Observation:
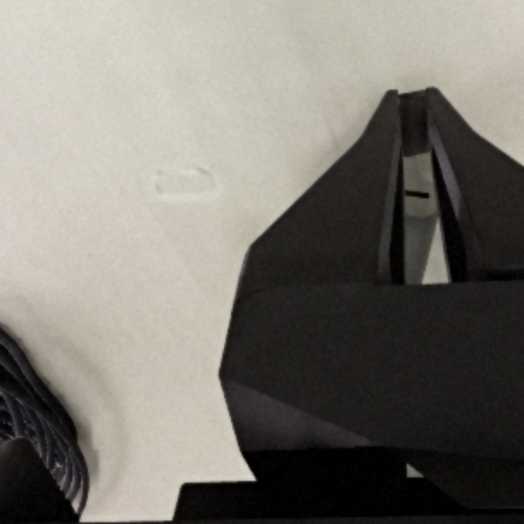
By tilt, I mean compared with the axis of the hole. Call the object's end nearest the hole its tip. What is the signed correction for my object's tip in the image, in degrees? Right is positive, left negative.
-14°

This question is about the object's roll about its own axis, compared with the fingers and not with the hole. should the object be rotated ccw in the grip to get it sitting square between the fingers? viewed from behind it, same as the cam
no

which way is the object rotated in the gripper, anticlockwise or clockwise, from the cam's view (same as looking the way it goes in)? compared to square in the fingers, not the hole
anticlockwise

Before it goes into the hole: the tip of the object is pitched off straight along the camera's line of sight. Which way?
Away from the lens

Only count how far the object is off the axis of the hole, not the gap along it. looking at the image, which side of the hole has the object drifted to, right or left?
left

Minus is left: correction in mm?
2 mm

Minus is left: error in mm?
-2 mm

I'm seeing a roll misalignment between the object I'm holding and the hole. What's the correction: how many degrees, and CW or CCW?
9° CW

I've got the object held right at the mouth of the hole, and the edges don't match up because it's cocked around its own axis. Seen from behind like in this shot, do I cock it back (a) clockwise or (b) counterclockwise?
a

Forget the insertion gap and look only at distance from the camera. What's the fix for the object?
Move it away from the camera.
